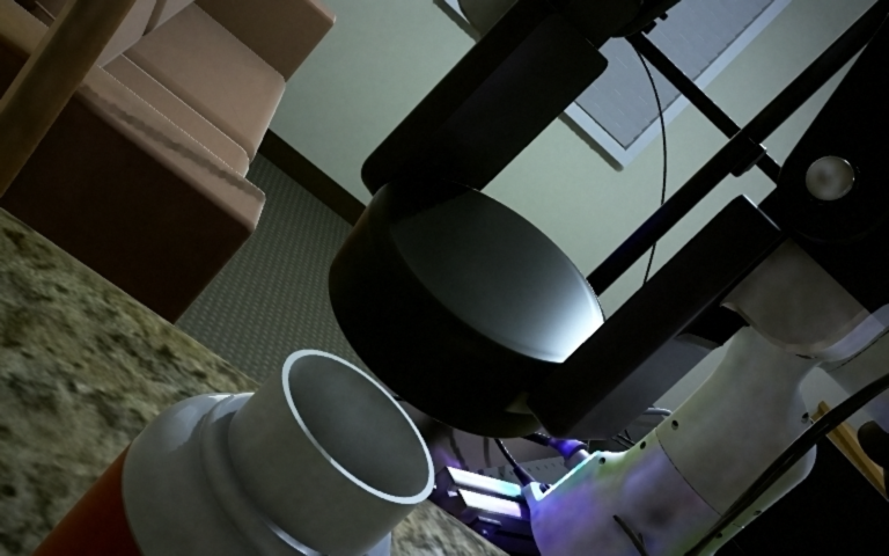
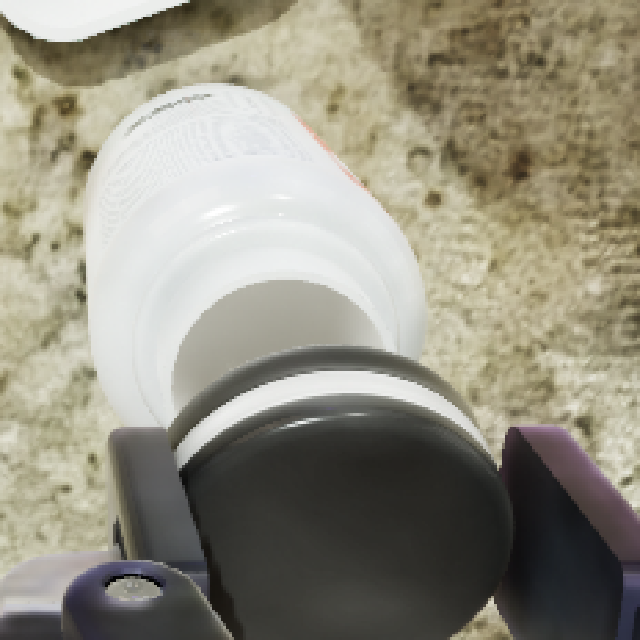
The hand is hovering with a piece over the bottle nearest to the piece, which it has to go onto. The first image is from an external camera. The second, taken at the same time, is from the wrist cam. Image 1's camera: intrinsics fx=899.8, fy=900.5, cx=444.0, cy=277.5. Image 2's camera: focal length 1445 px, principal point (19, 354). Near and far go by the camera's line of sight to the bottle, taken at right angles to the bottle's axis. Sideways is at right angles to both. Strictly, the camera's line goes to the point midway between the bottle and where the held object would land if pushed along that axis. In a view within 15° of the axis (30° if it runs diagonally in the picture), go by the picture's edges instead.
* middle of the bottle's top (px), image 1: (360, 422)
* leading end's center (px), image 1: (446, 332)
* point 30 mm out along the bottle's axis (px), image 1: (487, 295)
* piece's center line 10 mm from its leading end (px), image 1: (482, 285)
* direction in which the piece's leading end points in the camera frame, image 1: [-0.52, 0.70, 0.50]
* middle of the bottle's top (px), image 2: (279, 384)
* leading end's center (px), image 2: (316, 480)
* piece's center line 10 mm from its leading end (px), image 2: (329, 535)
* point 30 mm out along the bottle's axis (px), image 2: (316, 474)
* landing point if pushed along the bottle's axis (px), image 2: (288, 412)
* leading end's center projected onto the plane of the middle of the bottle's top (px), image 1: (350, 429)
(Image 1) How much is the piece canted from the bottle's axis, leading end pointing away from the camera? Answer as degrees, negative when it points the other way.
14
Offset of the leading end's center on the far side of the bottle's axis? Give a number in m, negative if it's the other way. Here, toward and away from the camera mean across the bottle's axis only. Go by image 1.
-0.0042
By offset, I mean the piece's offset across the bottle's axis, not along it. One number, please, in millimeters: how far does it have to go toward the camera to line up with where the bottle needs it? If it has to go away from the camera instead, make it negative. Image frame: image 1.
-4.2 mm
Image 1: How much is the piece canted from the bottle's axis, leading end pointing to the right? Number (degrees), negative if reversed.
6
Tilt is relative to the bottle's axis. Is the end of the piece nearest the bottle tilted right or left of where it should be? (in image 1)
right
